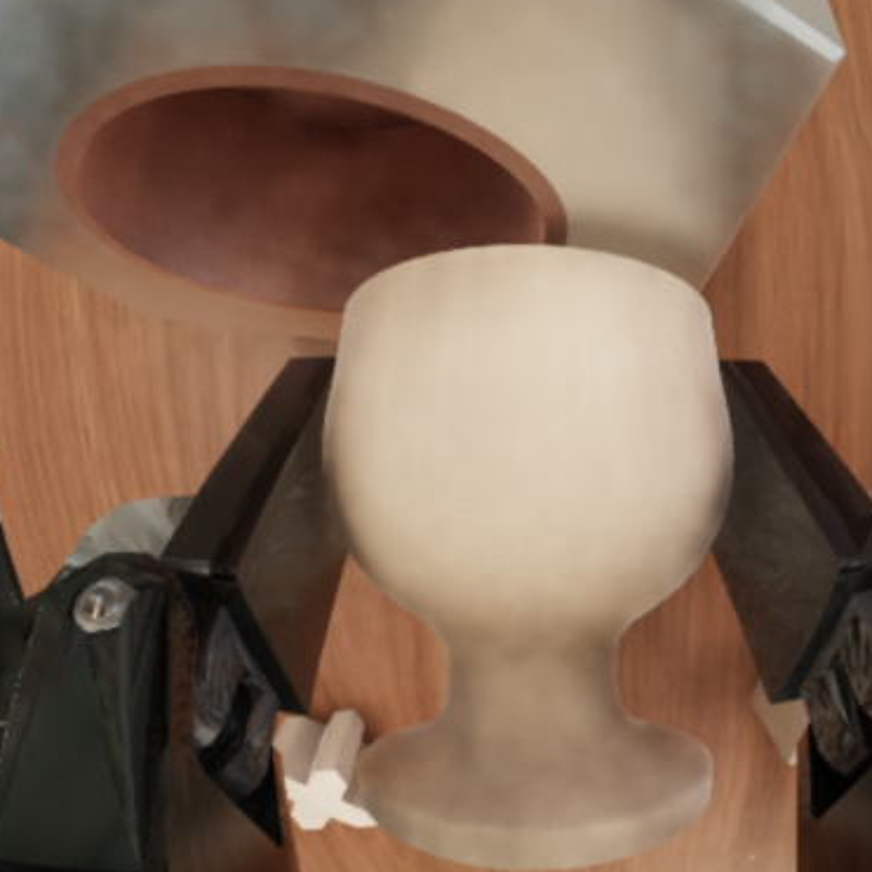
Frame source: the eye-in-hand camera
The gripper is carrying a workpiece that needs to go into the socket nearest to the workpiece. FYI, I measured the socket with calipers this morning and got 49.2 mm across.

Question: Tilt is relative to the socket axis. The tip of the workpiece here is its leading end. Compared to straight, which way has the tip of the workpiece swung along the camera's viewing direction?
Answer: Away from the camera

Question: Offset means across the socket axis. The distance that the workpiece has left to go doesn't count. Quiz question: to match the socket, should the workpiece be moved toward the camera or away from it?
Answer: Toward it

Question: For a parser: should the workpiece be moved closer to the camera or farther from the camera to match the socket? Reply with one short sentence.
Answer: It should be moved closer to the camera.

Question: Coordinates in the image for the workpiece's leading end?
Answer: [527, 332]

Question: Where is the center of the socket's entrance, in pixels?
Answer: [304, 236]

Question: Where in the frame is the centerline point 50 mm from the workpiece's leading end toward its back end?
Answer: [533, 735]

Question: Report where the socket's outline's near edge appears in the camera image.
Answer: [251, 85]

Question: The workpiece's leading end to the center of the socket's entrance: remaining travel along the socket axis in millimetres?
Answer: 4.4 mm

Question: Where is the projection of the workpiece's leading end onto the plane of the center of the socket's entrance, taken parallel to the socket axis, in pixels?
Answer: [527, 299]
